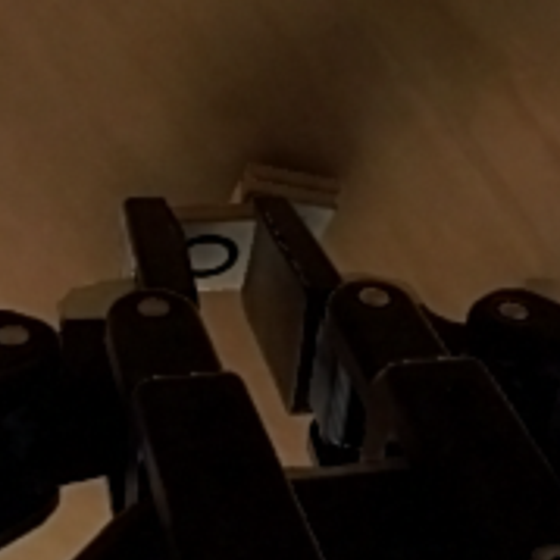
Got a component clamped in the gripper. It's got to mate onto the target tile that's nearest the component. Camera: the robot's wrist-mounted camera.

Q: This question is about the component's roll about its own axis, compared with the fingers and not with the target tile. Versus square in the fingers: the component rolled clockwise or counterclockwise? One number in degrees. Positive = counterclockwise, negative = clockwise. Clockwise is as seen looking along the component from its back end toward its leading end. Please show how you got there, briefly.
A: Across its leading end, its midline runs from [148, 240] to [254, 238]
Square in the fingers, that would run from [148, 240] to [254, 237]
So it's rolled about 1° clockwise
Answer: -1
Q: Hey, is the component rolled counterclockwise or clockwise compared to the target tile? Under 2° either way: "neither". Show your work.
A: Across its leading end, its midline runs from [148, 240] to [254, 238]
Matched to the target tile, that would run from [151, 231] to [250, 246]
So it's rolled about 14° counterclockwise
Answer: counterclockwise
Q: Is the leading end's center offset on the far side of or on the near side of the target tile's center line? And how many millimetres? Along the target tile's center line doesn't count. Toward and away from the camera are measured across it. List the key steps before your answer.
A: Leading end at [201, 239], target tile at [275, 238]
Gap along the axis ≈ 2.7 mm
Pushed straight on, it lands at [199, 229]
Its miss has a component of 29.6 px to the near side
Scale that way ≈ 4.11 px/mm
Offset = 29.6 / 4.11 = 7.2 mm
Answer: near side, 7.2 mm
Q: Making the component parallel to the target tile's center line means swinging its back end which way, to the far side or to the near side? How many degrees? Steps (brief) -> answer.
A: If it were straight, the component would be seen about 43° from end-on
It's seen about 48° from end-on
Its back end leans 48 - 43 = 5° to the far side, so its leading end points to the near side
Answer: near side, 5°
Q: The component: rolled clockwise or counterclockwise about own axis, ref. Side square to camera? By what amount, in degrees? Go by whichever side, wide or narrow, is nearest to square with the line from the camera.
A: clockwise, 15°
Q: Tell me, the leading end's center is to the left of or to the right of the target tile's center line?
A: left
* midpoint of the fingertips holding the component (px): [201, 247]
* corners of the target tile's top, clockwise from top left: [247, 189], [342, 206], [300, 282], [208, 268]
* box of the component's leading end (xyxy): [143, 200, 263, 276]
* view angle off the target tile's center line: 44°
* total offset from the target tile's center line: 14.5 mm
